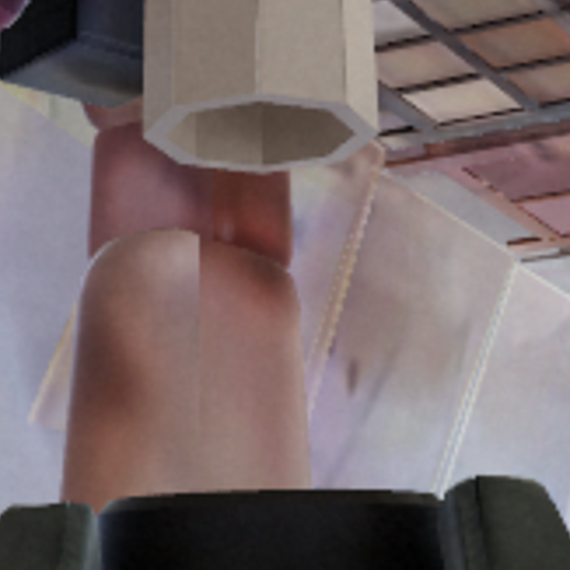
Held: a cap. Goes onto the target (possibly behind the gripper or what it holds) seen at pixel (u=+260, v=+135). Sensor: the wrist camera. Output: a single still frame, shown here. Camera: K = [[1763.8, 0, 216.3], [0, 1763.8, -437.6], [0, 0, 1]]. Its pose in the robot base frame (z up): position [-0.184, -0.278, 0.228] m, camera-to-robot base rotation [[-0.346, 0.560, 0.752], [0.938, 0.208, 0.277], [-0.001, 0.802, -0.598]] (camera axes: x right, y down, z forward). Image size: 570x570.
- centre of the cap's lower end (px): [272, 499]
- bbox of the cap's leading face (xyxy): [96, 488, 448, 508]
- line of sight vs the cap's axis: 87°
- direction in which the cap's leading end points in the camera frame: [-0.02, -0.86, 0.51]
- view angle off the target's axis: 71°
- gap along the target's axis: 21.6 mm
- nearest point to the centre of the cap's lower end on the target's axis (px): [265, 508]
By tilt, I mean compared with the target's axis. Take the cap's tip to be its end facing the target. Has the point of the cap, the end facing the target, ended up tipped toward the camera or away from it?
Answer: Toward the camera
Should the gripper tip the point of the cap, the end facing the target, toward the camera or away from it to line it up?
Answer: Away from it
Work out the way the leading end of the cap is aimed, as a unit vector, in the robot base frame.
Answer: [-0.09, -0.05, -0.99]
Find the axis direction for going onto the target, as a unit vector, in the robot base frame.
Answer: [0.00, 0.00, -1.00]
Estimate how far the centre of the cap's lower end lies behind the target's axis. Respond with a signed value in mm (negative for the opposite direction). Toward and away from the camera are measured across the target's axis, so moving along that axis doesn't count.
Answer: -3.1
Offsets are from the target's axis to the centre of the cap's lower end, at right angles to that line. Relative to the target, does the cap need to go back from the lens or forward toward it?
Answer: Back from the lens, 3.1 mm.
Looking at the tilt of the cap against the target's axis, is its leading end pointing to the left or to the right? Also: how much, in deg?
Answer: left, 1°
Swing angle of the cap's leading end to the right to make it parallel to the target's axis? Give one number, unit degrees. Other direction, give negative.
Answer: 1
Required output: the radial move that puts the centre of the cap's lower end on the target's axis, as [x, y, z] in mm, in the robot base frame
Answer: [3.0, 0.8, 0.0]
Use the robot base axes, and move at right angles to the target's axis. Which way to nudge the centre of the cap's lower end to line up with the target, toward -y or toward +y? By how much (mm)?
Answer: +y, 0.8 mm
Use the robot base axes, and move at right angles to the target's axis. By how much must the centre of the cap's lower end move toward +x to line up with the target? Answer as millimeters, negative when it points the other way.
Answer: 3.0
